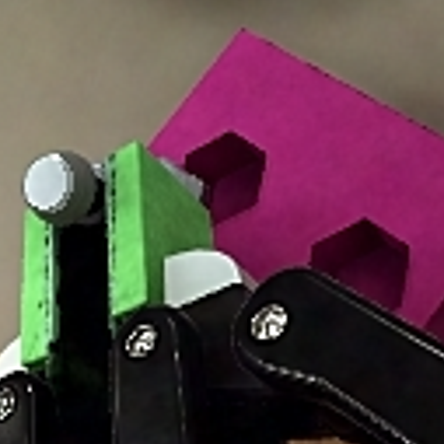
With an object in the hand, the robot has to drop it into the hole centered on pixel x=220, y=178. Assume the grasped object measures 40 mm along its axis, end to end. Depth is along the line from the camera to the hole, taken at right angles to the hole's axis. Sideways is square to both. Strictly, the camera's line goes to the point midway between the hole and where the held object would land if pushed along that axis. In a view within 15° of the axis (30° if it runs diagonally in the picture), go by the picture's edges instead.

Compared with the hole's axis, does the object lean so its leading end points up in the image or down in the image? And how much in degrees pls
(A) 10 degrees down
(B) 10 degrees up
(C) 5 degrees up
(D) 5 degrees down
B

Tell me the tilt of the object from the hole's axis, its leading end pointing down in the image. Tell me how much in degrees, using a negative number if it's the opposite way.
-10

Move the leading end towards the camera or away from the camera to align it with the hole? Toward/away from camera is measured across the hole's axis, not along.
Away

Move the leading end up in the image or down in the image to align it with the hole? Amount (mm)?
Up, 12.7 mm

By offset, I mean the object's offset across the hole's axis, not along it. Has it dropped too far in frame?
Yes

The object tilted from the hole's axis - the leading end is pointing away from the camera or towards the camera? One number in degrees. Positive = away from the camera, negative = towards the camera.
12

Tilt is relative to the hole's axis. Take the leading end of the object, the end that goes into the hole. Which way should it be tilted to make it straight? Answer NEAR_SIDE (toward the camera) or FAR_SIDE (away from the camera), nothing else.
NEAR_SIDE

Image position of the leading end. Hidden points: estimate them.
(166, 215)

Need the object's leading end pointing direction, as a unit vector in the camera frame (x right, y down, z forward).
[0.46, 0.27, 0.85]

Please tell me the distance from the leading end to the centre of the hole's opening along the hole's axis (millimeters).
16.4 mm

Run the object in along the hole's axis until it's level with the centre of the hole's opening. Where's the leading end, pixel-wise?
(206, 245)

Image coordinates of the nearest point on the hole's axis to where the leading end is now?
(183, 144)

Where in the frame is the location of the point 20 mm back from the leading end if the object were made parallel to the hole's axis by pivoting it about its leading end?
(110, 172)

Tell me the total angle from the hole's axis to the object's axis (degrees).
16 degrees
